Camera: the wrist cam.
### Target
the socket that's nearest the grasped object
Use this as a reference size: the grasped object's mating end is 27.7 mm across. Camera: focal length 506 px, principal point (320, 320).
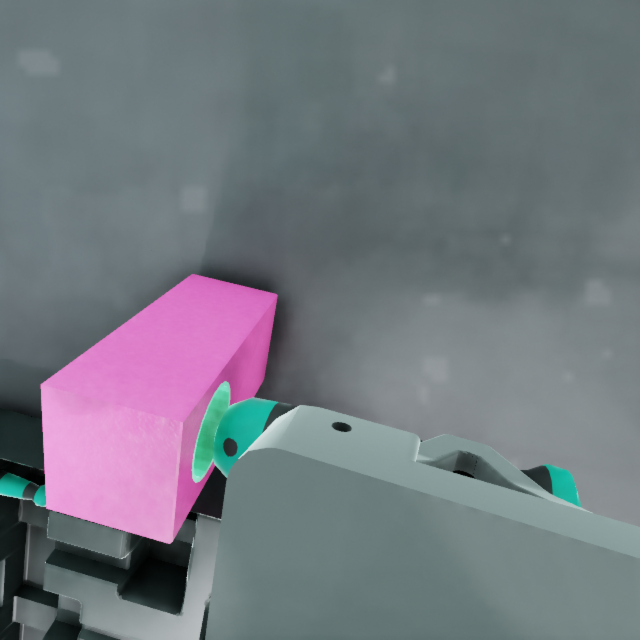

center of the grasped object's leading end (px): (220, 433)
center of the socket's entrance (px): (212, 430)
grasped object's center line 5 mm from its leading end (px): (235, 437)
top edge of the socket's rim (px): (226, 385)
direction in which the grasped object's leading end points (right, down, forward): [-0.97, -0.19, 0.18]
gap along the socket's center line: 2 mm
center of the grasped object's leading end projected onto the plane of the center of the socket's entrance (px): (214, 431)
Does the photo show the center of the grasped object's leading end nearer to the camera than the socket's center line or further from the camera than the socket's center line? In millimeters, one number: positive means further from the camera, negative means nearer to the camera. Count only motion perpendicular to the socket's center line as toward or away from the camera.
+3
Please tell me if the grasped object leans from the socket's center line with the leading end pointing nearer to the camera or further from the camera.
further
